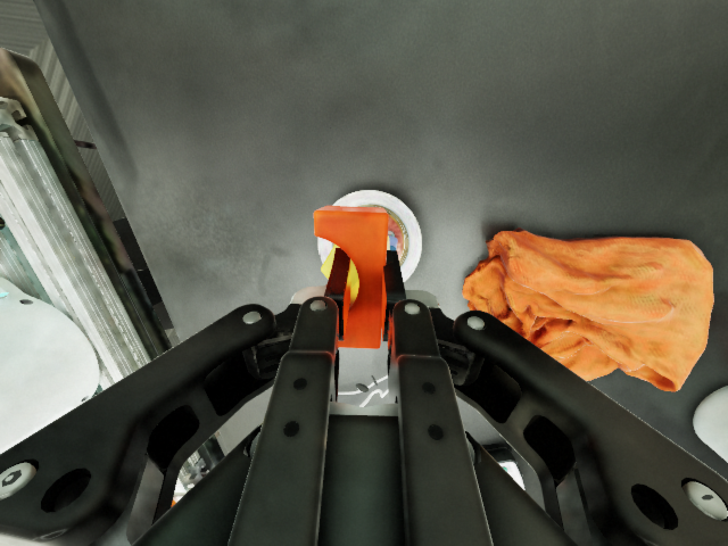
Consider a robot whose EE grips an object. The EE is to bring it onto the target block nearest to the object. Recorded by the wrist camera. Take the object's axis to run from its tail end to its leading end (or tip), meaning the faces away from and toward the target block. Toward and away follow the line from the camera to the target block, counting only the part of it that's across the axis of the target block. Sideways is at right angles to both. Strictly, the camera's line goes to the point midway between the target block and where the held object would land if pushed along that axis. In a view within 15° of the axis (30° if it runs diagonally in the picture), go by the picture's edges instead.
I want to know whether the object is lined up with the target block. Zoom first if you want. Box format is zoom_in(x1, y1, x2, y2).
zoom_in(250, 140, 440, 330)
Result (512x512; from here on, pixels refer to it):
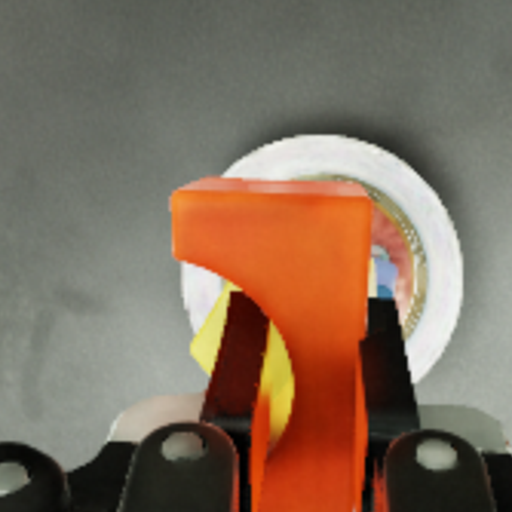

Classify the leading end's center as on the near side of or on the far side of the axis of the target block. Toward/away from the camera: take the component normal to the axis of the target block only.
near side

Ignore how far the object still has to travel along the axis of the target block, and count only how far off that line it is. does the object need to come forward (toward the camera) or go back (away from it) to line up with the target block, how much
back, 5 mm

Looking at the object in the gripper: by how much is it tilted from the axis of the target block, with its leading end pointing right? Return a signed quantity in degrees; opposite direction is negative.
-6

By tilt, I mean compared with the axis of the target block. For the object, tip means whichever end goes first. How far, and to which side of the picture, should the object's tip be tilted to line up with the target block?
6° to the right

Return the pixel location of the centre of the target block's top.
[283, 347]

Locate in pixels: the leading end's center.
[277, 340]

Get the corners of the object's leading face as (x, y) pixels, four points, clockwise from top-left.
[201, 176], [363, 182], [344, 484], [202, 478]

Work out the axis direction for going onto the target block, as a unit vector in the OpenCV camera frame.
[0.13, -0.28, 0.95]

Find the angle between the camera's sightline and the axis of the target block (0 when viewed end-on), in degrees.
18°

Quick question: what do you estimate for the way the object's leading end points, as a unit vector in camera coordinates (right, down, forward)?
[0.02, -0.30, 0.95]

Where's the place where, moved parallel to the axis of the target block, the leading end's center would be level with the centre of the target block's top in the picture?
[288, 322]

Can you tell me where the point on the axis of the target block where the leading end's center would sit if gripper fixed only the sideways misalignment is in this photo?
[271, 366]
